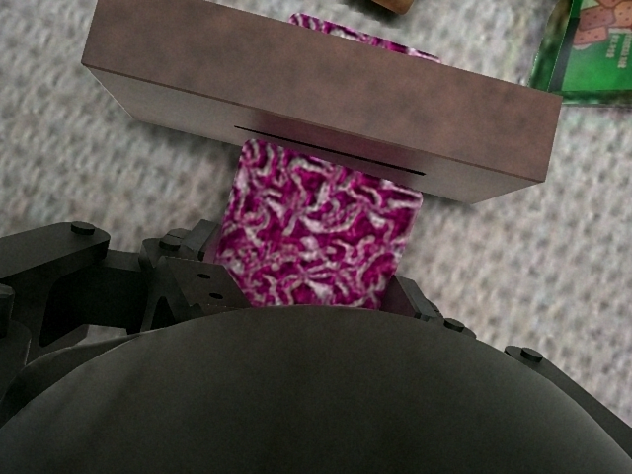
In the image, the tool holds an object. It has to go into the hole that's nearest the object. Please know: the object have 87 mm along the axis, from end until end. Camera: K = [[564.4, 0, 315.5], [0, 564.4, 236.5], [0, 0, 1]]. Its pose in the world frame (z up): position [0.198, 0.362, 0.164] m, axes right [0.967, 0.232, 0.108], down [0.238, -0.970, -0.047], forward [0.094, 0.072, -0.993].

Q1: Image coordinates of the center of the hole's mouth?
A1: (330, 150)

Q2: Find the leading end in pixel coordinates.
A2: (337, 164)

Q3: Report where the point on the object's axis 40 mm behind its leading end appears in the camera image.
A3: (298, 285)

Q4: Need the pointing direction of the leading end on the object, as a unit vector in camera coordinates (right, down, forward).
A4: [0.30, -0.93, -0.22]

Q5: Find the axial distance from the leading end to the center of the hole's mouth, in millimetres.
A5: 3.7 mm

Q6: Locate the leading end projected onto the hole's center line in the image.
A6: (327, 162)

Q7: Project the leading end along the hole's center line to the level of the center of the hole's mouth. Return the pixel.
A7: (339, 152)

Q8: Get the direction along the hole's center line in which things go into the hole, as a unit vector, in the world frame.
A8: [0.00, 1.00, 0.00]

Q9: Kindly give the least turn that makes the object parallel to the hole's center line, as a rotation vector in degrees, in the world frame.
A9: [-17, 0, 3]

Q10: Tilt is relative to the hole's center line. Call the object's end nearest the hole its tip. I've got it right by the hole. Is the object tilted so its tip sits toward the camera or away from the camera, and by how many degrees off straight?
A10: Tip toward the camera, 17°

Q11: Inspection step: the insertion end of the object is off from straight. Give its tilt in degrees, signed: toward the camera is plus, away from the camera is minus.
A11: 17°

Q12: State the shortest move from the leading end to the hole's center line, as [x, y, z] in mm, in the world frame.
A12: [-2.8, 0.0, -0.3]

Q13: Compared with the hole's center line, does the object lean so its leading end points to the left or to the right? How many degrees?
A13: right, 4 deg

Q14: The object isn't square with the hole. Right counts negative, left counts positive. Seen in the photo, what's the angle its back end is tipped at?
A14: 4°

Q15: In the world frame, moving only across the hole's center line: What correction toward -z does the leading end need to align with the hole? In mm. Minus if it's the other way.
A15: 0.3

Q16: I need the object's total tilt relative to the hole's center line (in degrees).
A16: 17 deg
